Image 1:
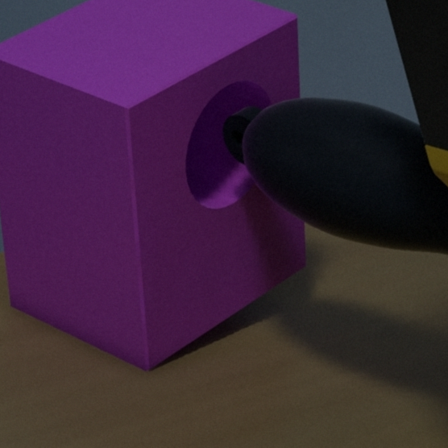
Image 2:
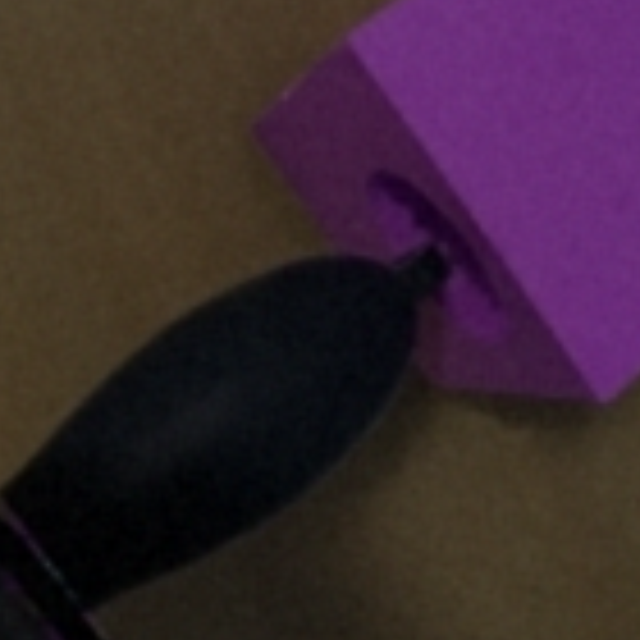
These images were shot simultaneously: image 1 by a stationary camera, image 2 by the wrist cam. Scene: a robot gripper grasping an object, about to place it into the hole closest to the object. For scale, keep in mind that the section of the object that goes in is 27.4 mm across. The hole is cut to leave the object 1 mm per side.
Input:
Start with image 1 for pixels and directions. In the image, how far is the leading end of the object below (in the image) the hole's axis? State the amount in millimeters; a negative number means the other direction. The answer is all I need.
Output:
-3
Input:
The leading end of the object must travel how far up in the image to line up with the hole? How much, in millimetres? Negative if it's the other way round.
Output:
-3
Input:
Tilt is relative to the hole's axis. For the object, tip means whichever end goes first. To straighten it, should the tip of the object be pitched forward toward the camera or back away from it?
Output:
The tip should be pitched forward toward the camera.
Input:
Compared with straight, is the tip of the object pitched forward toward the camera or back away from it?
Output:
The tip is pitched back away from the camera.
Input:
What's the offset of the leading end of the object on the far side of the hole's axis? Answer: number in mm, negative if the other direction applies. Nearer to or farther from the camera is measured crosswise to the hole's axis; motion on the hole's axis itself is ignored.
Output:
-3
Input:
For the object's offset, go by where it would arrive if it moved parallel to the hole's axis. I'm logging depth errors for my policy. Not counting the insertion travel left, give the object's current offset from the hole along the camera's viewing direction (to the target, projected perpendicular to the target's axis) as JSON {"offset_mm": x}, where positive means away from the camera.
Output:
{"offset_mm": -3}
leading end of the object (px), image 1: [230, 129]
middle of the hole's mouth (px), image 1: [230, 145]
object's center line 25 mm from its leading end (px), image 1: [317, 158]
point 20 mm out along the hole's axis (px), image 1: [300, 171]
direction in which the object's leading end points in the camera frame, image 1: [-0.74, -0.26, 0.62]
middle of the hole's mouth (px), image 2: [435, 257]
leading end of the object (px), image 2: [440, 254]
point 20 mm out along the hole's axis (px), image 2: [322, 345]
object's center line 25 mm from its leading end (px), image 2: [294, 366]
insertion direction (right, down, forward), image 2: [0.80, -0.58, 0.16]
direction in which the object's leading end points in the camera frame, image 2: [0.80, -0.57, 0.20]
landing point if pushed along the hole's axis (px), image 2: [443, 251]
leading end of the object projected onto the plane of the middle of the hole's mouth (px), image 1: [228, 128]
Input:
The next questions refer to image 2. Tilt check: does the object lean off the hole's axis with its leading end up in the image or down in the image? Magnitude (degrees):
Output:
0 deg
